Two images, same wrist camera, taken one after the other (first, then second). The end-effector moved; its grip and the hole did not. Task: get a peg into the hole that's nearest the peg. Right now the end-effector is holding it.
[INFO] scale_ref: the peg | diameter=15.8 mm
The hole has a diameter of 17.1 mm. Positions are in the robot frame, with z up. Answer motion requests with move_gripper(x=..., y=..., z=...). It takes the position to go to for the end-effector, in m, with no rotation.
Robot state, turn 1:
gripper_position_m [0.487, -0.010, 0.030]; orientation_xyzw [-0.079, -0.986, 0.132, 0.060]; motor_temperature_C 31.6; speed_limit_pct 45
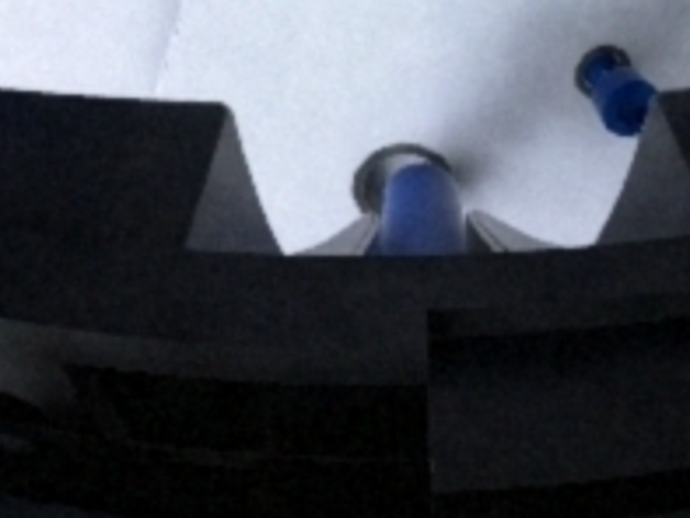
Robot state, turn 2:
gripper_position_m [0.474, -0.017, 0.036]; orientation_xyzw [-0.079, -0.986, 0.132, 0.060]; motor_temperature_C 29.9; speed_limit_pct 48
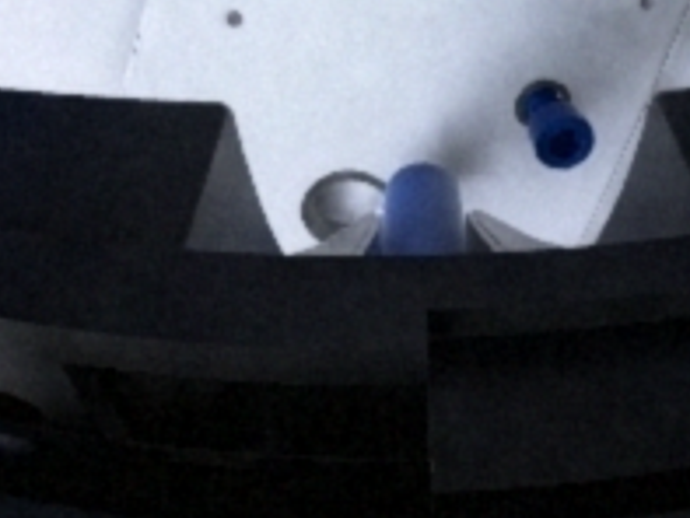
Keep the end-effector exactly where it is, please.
move_gripper(x=0.474, y=-0.017, z=0.036)
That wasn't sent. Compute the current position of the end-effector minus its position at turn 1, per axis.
[-0.013, -0.007, 0.006]
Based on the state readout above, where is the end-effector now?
[0.474, -0.017, 0.036]
